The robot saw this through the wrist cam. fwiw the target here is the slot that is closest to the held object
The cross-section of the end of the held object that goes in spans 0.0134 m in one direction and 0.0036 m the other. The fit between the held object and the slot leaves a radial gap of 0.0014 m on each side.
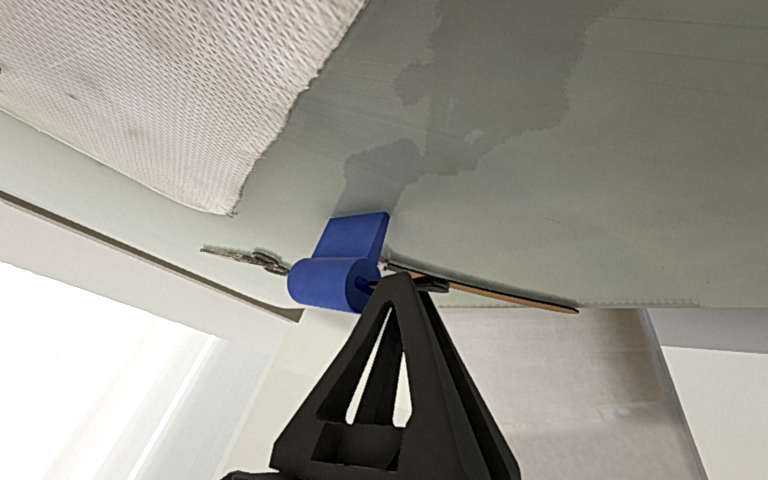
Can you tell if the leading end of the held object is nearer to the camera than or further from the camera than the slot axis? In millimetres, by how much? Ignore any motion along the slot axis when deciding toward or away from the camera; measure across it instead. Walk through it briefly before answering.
Leading end at (374, 286), slot at (364, 285)
Gap along the axis ≈ 2.0 mm
Pushed straight in, it lands at (371, 285)
Its miss has a component of 6.3 px further from the camera
Scale that way ≈ 1.29 px/mm
Offset = 6.3 / 1.29 = 4.9 mm
=> 4.9 mm further
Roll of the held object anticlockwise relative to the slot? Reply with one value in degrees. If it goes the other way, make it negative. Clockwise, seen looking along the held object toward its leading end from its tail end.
7
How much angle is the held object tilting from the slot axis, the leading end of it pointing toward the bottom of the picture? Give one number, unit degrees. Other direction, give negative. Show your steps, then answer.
Leading end at (374, 286)
30 mm back along its center line: (424, 284)
If it were straight, that would be at (424, 290)
The difference has a component of 5.6 px toward the top of the picture
At about 2.23 px/mm, that's 5.6 / 2.23 = 2.5 mm
Its tail end leans asin(2.5 / 30) = 5° that way, so its leading end points toward the bottom of the picture
=> 5
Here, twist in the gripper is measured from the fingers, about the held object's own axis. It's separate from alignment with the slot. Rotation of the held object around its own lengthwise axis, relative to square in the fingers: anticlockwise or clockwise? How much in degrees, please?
8 deg anticlockwise
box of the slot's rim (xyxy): [354, 275, 374, 296]
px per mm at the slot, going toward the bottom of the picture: 2.0
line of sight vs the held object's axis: 50 deg
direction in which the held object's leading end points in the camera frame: [-0.79, 0.12, 0.60]
